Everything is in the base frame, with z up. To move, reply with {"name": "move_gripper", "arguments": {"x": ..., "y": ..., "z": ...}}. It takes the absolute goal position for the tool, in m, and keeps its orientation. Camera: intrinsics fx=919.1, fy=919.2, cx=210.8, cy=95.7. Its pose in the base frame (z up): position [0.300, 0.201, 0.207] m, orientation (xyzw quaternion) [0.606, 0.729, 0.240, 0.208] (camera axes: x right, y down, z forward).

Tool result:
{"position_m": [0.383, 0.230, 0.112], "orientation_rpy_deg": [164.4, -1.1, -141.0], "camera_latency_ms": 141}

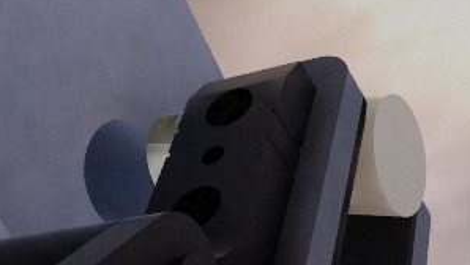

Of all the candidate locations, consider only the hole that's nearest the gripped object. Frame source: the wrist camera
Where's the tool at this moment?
[0.383, 0.230, 0.112]
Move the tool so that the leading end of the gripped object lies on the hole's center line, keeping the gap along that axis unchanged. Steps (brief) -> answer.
Now at [0.383, 0.230, 0.112]
Move by [0.002, 0.000, 0.002]
x: 0.383 + 0.002 = 0.385
y: 0.230 + 0.000 = 0.230
z: 0.112 + 0.002 = 0.114
Answer: {"name": "move_gripper", "arguments": {"x": 0.385, "y": 0.230, "z": 0.114}}
